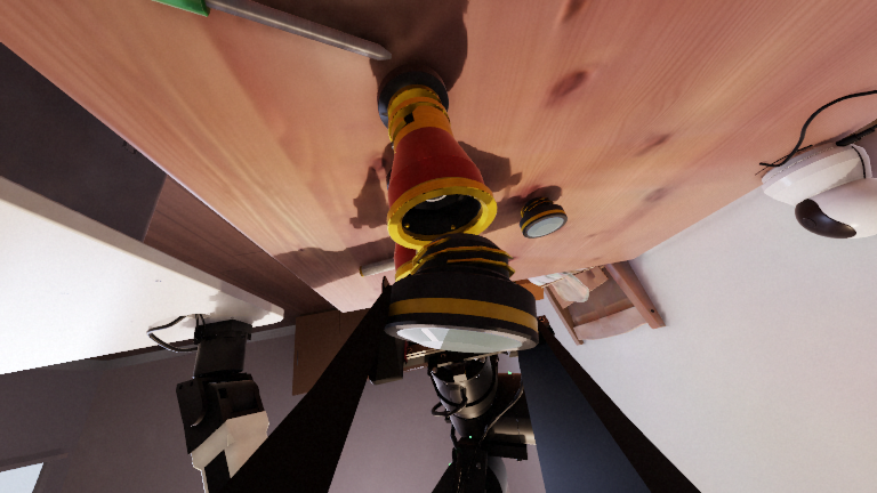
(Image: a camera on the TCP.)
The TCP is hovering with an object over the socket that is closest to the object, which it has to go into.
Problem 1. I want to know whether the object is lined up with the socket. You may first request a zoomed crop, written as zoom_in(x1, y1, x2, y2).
zoom_in(300, 90, 620, 410)
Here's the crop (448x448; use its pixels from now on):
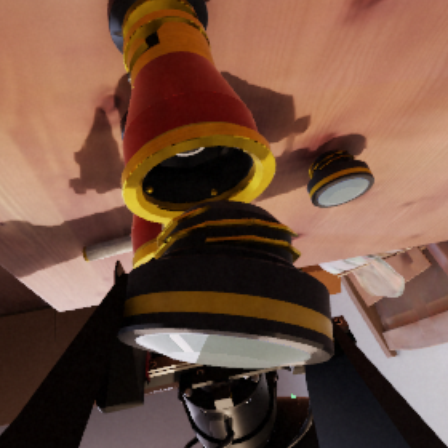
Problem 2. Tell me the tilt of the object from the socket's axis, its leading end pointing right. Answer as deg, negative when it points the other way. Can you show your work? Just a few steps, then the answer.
Leading end at (228, 224)
30 mm back along its center line: (222, 329)
If it were straight, that would be at (257, 328)
The difference has a component of 34.0 px left
At about 3.96 px/mm, that's 34.0 / 3.96 = 8.6 mm
Its tail end leans asin(8.6 / 30) = 17° that way, so its leading end points right
Final answer: 17
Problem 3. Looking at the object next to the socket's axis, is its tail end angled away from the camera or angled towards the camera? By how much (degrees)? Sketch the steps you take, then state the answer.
If it were straight, the object would be seen about 66° from end-on
It's seen about 63° from end-on
Its tail end leans 66 - 63 = 3° towards the camera, so its leading end points away from the camera
Final answer: towards, 3 degrees
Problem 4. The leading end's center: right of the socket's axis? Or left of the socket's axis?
right
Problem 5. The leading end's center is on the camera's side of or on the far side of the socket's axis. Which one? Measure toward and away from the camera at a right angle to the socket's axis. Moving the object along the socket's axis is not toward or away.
camera's side
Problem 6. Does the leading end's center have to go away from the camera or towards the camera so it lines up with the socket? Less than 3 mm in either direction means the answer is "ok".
away
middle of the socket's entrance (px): (200, 187)
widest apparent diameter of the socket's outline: 126 px
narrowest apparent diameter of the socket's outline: 66 px
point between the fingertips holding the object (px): (224, 297)
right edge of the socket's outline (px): (262, 171)
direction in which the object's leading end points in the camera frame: [0.10, -0.88, 0.46]
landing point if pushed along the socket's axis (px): (212, 163)
